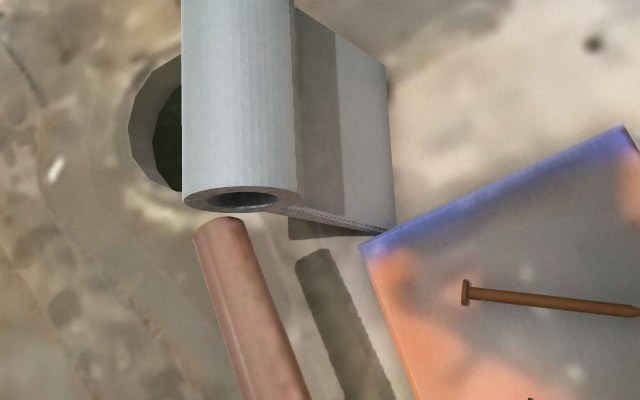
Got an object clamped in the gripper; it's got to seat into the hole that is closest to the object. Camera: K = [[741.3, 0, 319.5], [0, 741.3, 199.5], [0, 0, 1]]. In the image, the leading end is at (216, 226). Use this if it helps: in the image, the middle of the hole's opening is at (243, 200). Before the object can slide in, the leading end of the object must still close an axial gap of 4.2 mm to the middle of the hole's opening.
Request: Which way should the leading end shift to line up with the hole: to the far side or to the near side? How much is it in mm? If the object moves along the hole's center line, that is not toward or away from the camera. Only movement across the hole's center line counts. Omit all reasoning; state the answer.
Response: 2.8 mm to the near side
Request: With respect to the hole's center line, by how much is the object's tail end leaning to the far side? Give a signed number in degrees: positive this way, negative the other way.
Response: -14
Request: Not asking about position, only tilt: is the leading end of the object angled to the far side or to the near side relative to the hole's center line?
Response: Far side
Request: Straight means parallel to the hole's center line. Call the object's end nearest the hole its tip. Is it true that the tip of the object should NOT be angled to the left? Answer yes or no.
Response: yes
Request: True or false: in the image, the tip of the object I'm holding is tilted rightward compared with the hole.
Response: False
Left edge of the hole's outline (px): (206, 201)
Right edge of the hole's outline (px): (279, 199)
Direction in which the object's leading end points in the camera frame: [-0.36, -0.85, 0.40]
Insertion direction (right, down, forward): [-0.05, -0.97, 0.23]
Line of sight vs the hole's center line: 77°
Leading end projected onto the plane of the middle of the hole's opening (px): (216, 204)
